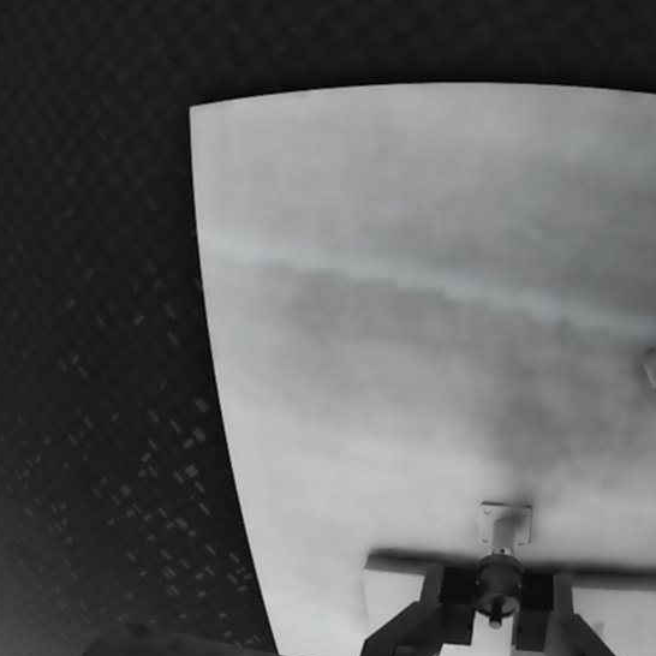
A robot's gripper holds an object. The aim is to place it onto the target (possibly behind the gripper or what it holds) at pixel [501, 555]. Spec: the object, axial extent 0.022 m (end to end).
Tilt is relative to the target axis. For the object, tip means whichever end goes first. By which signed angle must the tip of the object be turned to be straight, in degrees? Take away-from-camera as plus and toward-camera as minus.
+7°

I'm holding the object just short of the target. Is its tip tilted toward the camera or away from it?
Toward the camera.

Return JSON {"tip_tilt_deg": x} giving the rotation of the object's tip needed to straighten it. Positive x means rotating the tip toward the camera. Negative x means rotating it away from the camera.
{"tip_tilt_deg": -7}

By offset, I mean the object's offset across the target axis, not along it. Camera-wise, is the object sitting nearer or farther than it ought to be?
nearer

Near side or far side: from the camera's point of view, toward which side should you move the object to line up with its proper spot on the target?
Far side

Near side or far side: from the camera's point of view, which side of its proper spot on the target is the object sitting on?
Near side
